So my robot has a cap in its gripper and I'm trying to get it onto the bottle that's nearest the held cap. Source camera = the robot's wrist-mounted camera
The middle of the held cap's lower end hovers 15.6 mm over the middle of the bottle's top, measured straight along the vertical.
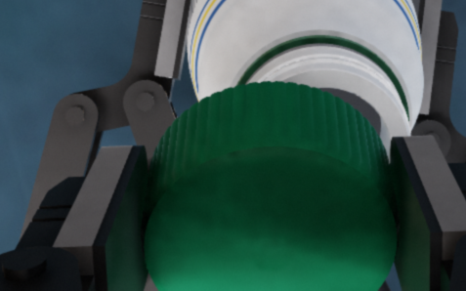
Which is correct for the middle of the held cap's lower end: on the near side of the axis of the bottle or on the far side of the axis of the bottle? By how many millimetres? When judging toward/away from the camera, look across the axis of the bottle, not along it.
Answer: 2.5 mm to the near side

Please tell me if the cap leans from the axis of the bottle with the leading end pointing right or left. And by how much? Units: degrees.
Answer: 1° right

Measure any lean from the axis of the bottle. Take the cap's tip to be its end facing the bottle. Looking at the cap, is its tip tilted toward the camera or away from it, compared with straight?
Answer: toward

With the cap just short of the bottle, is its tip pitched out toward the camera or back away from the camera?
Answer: Out toward the camera

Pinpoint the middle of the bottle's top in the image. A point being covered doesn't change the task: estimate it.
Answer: (323, 152)

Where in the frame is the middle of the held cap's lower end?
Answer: (270, 181)

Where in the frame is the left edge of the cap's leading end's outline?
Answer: (150, 193)

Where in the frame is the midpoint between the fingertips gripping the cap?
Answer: (270, 208)

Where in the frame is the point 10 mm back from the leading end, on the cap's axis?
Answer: (271, 220)

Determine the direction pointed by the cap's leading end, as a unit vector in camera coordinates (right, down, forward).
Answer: [-0.07, -0.45, 0.89]

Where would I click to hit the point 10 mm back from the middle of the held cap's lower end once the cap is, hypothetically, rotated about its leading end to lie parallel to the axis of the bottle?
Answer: (271, 207)

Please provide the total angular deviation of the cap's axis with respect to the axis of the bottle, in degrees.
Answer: 15
